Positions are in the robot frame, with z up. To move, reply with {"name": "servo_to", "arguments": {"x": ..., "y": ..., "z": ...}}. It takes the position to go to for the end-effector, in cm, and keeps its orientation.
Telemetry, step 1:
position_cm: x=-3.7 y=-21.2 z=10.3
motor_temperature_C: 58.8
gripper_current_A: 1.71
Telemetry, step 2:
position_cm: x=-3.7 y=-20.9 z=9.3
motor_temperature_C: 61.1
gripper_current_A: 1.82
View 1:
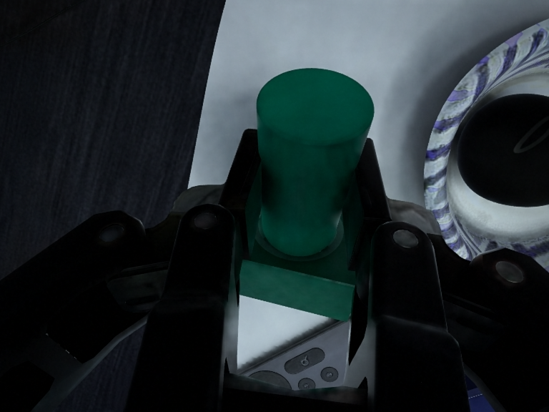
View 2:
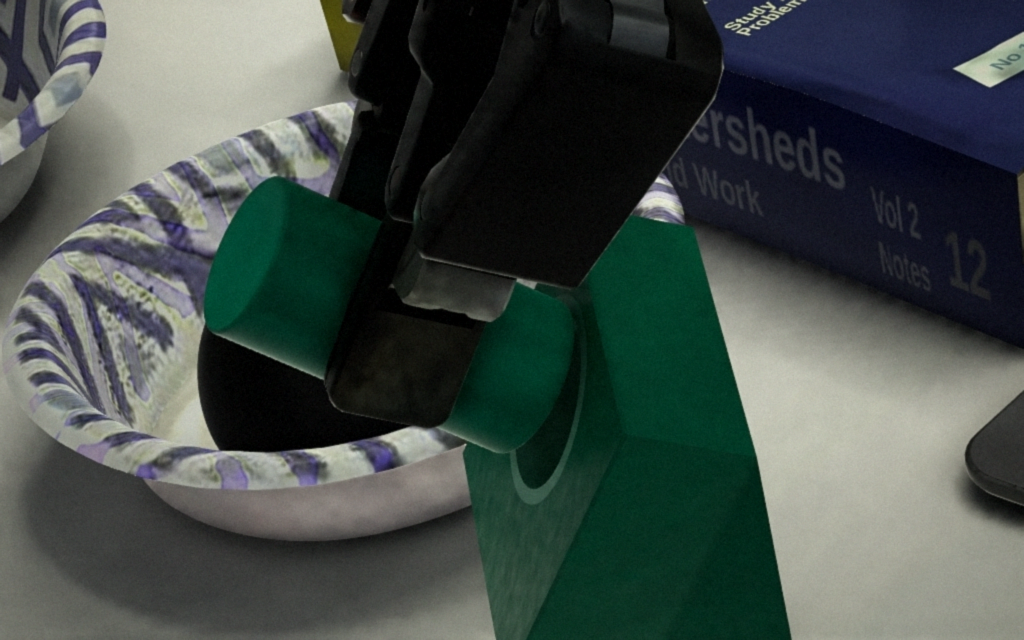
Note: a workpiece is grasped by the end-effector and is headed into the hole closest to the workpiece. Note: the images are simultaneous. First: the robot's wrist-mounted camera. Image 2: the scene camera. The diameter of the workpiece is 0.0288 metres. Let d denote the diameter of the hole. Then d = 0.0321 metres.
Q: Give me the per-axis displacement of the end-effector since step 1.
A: x=0.0 y=0.3 z=-1.0

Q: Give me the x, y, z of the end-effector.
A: x=-3.7 y=-20.9 z=9.3
